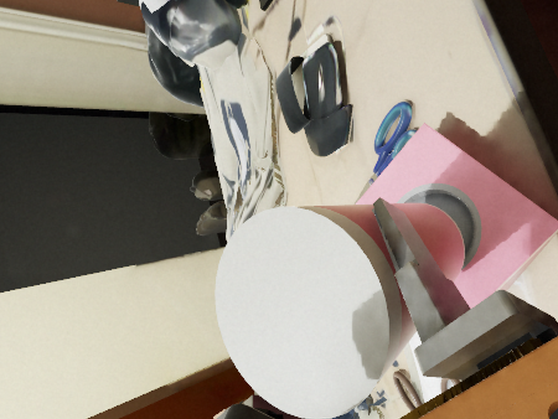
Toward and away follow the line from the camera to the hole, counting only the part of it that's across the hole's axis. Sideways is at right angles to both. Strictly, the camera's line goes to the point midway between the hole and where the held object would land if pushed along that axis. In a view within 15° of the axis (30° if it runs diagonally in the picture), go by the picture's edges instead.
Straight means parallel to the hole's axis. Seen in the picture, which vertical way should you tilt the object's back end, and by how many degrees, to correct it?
Up, 13°
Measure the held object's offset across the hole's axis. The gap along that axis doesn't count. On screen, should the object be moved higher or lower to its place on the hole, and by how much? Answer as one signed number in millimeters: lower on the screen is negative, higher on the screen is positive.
+21 mm
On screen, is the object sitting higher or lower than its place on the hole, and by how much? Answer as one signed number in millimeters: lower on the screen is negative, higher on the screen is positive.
-21 mm
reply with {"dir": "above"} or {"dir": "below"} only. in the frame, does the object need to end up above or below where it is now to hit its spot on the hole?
{"dir": "above"}
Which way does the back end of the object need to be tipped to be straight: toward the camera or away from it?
The back end needs to be tipped away from the camera.
